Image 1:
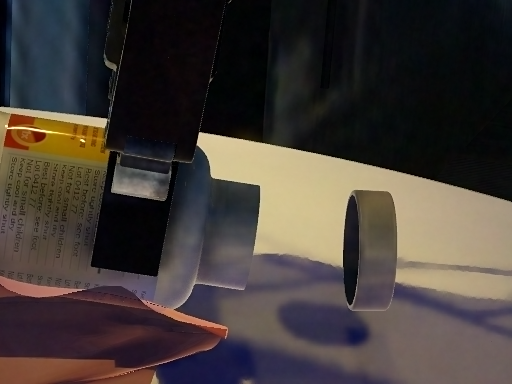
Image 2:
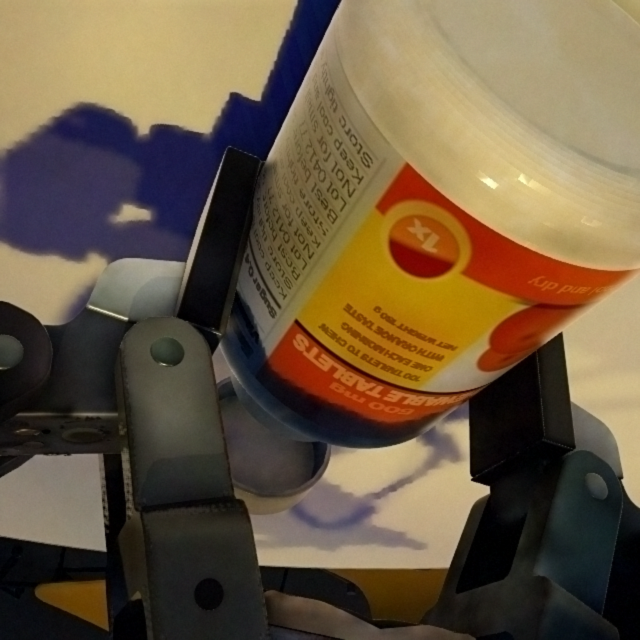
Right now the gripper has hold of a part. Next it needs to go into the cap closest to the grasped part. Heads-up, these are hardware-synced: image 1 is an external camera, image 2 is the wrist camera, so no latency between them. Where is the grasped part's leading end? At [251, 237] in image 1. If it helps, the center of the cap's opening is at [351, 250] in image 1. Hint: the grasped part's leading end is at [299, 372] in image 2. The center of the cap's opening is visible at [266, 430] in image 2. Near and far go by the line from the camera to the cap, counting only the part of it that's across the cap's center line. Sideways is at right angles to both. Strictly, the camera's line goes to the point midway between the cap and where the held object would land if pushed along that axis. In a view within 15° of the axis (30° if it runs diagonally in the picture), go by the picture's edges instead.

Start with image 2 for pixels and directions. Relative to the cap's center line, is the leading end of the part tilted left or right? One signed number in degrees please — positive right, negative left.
-4.6
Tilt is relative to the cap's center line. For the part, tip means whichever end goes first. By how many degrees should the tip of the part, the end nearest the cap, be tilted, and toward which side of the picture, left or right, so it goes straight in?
4.6° to the right
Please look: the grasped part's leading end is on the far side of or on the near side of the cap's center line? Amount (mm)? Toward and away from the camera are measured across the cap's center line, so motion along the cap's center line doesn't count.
Near side, 4.5 mm
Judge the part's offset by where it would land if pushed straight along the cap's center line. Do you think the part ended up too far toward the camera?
Yes
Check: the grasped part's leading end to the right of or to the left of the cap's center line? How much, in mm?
Left, 0.5 mm
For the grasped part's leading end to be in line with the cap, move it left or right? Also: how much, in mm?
Right, 0.5 mm
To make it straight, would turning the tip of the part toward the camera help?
Yes
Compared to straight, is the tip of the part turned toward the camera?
No
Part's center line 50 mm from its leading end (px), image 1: [99, 214]
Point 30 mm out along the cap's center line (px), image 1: [260, 247]
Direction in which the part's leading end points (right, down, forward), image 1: [0.98, 0.15, 0.08]
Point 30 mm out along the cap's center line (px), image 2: [303, 370]
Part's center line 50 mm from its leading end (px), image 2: [403, 246]
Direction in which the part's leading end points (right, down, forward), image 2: [-0.39, 0.51, 0.76]
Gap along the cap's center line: 33.6 mm
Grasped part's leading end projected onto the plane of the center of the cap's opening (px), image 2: [257, 441]
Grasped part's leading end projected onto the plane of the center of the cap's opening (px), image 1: [352, 240]
